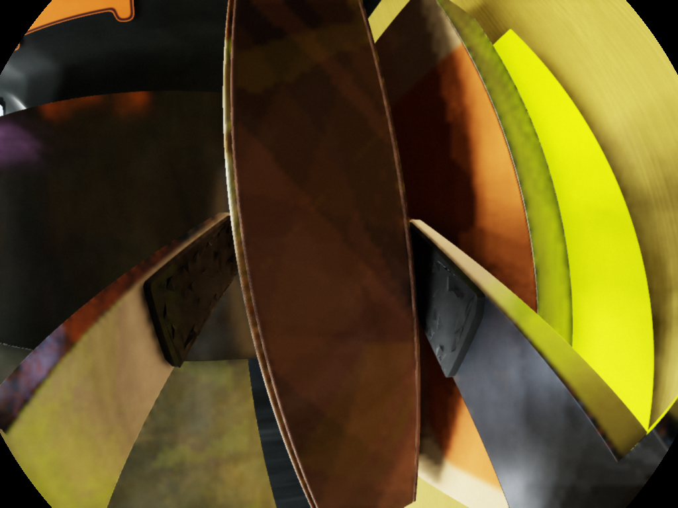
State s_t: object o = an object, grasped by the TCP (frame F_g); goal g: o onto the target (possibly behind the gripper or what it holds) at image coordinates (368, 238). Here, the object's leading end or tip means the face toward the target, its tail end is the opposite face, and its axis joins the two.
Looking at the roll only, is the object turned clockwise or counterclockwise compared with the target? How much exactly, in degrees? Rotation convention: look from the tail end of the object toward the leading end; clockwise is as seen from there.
11° clockwise

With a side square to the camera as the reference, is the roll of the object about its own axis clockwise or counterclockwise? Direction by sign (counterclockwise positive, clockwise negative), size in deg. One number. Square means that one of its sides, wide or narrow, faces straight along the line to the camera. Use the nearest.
+9

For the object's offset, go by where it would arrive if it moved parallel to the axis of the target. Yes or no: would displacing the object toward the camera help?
Yes

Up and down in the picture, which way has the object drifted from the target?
Up

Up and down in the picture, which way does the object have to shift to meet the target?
Down

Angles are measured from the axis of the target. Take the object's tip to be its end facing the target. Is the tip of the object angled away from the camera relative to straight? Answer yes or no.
no

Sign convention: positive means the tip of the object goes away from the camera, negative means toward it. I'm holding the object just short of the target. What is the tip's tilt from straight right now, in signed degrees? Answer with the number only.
-2

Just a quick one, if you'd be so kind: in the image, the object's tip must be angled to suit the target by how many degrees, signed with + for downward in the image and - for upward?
+10°

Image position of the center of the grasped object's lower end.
[306, 192]

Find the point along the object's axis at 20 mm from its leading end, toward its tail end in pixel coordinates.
[269, 195]

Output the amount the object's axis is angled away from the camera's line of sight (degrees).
74

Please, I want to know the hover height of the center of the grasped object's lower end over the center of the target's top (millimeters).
30.0

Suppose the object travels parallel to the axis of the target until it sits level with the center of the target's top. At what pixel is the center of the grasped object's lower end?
[356, 197]

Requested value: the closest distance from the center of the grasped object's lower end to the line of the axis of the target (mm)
28.4
